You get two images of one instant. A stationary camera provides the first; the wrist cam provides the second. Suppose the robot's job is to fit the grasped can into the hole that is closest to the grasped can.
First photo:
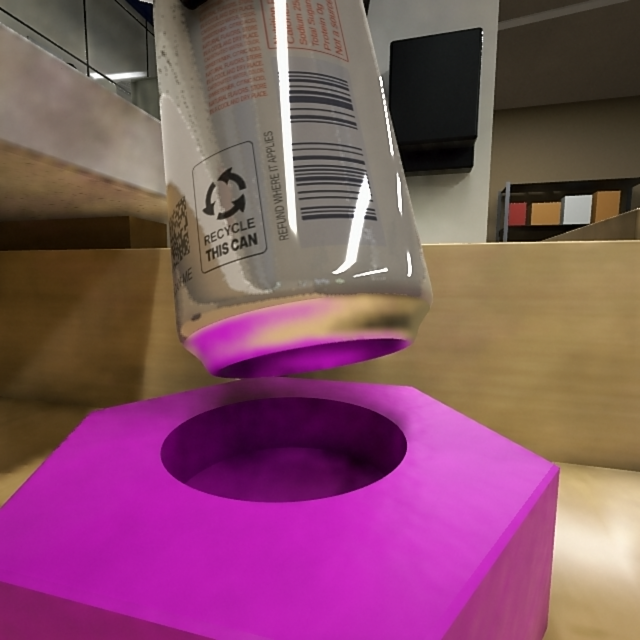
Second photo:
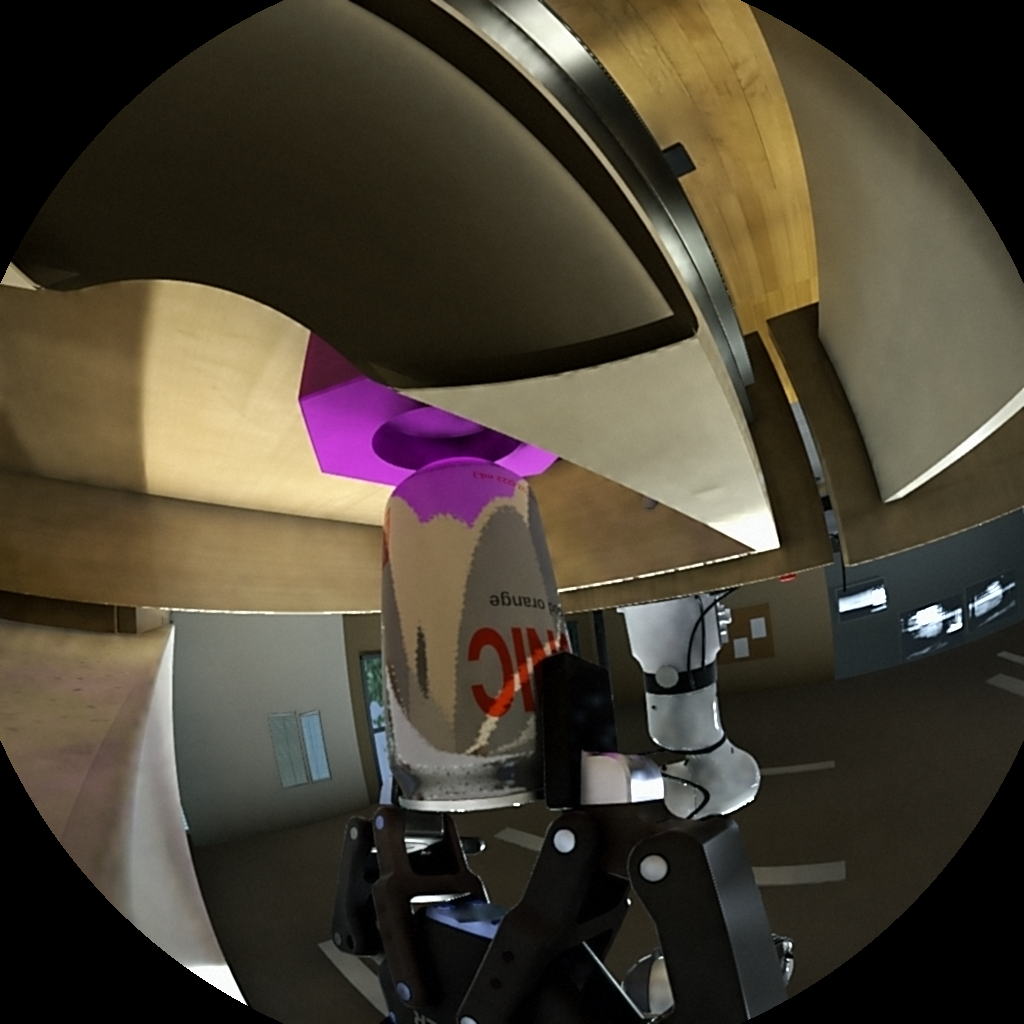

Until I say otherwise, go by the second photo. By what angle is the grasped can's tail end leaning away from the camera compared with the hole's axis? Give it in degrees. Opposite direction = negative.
-22

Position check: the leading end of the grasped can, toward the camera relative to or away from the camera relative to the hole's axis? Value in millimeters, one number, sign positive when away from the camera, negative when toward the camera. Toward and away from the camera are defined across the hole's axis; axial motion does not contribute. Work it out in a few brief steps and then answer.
The second photo: leading end at (459, 498), hole at (447, 444)
The first photo: leading end at (314, 361), hole at (287, 433)
Let g be the gap along the axis, d the offset away from the second photo's camera, and s the offset to the right in the second photo
s ≈ 3.3 mm
In the second photo it looks 21.2 mm out along the axis: 0.9 g + 0.43 d - 0.01 s = 21.2
In the first photo it looks 15.6 mm out along the axis: 0.92 g - 0.36 d + 0.15 s = 15.6
Solving: g = 19.6 mm, d = 8.3 mm
Final answer: 8.3

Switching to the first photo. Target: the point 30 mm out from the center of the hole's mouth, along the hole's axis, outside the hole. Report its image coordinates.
(287, 313)

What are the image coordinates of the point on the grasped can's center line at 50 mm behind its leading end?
(283, 171)

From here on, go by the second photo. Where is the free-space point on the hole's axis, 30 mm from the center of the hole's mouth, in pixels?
(452, 519)

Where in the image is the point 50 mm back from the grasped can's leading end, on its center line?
(471, 619)

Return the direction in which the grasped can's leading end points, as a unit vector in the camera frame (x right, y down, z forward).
[-0.15, -0.80, 0.58]

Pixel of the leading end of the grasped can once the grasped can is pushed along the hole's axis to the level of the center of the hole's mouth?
(456, 452)

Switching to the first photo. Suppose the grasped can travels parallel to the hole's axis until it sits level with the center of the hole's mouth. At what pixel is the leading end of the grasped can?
(313, 443)

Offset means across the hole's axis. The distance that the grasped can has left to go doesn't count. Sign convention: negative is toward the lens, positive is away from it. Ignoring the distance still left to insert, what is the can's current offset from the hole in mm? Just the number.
-6.0

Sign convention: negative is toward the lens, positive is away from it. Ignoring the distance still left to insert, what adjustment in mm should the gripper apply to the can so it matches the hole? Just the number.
6.0
